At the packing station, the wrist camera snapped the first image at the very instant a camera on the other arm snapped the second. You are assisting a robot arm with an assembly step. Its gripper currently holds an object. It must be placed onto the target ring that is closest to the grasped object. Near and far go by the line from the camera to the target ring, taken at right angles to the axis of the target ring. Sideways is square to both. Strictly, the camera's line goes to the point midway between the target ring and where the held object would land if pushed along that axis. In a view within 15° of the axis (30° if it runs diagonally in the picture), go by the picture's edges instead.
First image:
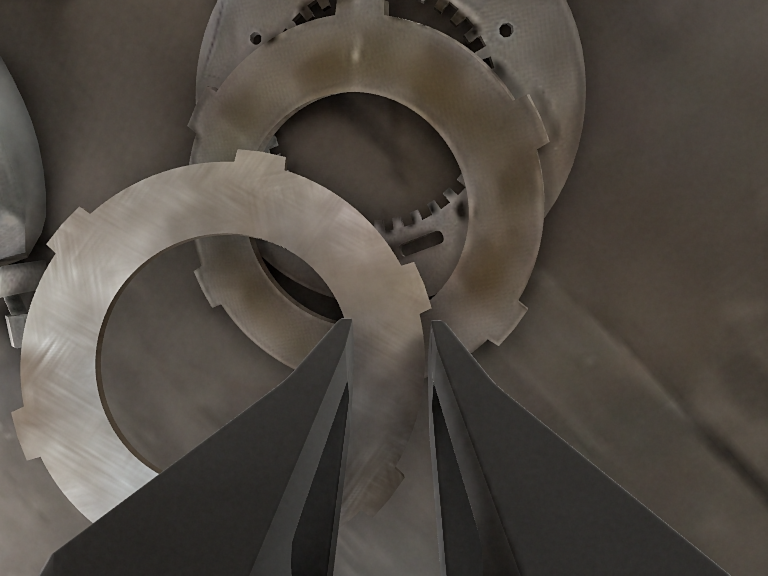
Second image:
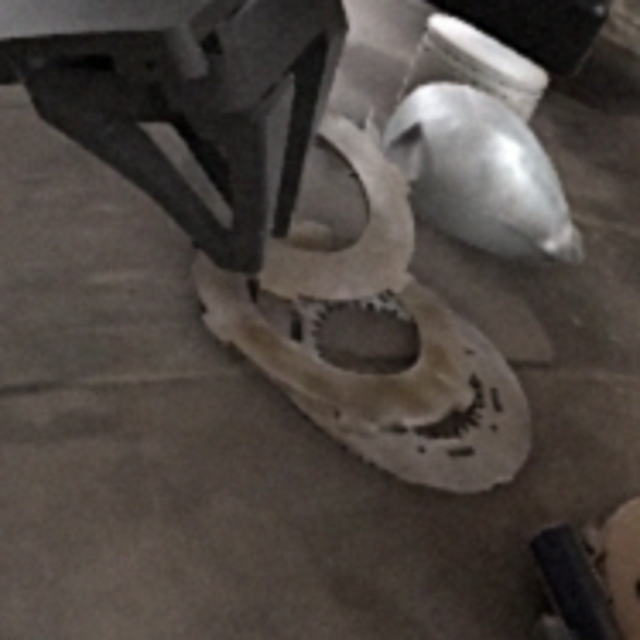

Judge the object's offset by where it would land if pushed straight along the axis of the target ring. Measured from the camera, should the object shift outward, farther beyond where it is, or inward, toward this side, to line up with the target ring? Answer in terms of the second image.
Inward
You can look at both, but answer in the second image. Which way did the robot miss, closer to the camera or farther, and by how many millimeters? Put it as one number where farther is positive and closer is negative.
+29 mm
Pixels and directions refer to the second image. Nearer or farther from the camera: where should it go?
nearer
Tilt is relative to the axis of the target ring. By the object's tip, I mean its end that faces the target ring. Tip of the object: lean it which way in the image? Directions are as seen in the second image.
Right
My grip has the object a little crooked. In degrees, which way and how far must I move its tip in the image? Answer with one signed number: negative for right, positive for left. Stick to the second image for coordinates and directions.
-13°
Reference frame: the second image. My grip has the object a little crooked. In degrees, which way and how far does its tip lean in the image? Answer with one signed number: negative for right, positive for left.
13°
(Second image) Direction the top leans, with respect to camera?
Toward the camera.
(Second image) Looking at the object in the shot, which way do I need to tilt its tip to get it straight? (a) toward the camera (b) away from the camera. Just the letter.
a
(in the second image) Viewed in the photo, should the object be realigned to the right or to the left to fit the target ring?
Right
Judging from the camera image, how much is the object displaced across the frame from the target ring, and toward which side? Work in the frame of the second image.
31 mm toward the left
